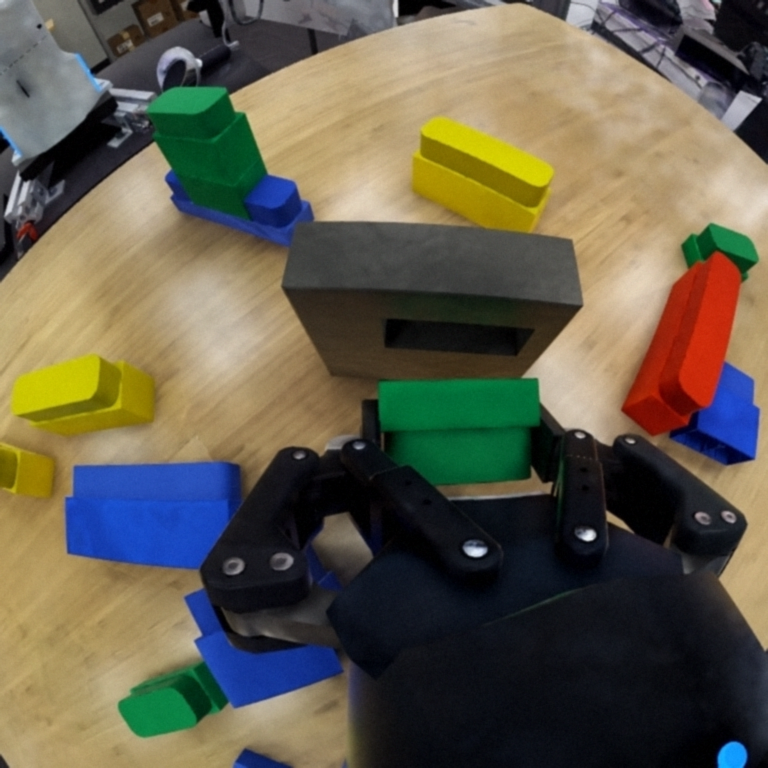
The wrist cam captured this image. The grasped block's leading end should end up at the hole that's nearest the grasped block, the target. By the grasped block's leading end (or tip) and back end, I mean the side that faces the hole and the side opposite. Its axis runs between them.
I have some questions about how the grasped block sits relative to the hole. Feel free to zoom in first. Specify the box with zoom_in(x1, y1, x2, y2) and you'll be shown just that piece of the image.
zoom_in(330, 250, 600, 520)
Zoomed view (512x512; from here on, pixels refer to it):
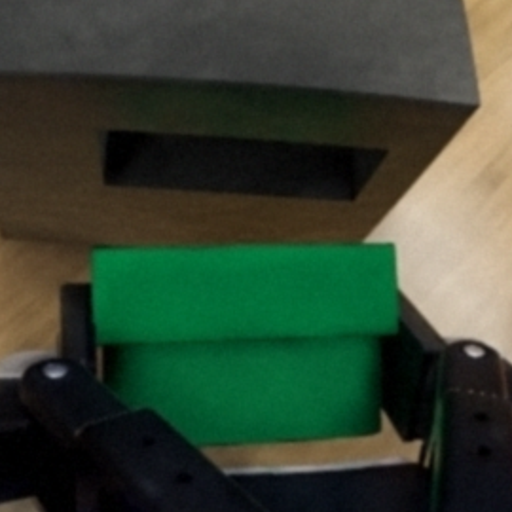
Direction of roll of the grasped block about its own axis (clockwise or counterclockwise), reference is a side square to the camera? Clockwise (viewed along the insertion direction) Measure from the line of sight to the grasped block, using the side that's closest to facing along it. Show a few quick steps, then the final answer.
Across its leading end, its midline runs from (92, 258) to (371, 252)
Square to the camera, that would run from (95, 261) to (377, 249)
So it's rolled about 10° clockwise
=> Clockwise
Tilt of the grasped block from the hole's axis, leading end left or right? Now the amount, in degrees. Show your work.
Leading end at (236, 255)
30 mm back along its center line: (240, 393)
If it were straight, that would be at (231, 392)
The difference has a component of 9.8 px right
At about 4.68 px/mm, that's 9.8 / 4.68 = 2.1 mm
Its back end leans asin(2.1 / 30) = 4° that way, so its leading end points left
=> Left, 4°
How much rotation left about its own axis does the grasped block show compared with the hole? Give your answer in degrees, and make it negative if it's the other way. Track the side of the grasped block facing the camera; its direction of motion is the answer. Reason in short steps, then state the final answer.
Across its leading end, its midline runs from (92, 258) to (371, 252)
Matched to the hole, that would run from (92, 259) to (373, 251)
So it's rolled about 3° right
=> -3
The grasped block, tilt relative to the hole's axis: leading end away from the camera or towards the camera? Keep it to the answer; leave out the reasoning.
Towards
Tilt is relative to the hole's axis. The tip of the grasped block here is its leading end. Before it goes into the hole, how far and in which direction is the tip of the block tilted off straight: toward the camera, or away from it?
10° toward the camera
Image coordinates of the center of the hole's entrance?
(238, 168)
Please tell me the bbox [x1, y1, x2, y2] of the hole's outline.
[96, 129, 390, 202]
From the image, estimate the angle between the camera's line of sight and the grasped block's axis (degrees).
83°
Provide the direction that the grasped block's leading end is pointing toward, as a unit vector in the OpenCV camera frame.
[-0.02, -0.99, 0.13]
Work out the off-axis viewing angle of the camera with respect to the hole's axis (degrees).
66°
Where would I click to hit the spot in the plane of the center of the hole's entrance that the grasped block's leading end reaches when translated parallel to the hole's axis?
(238, 164)
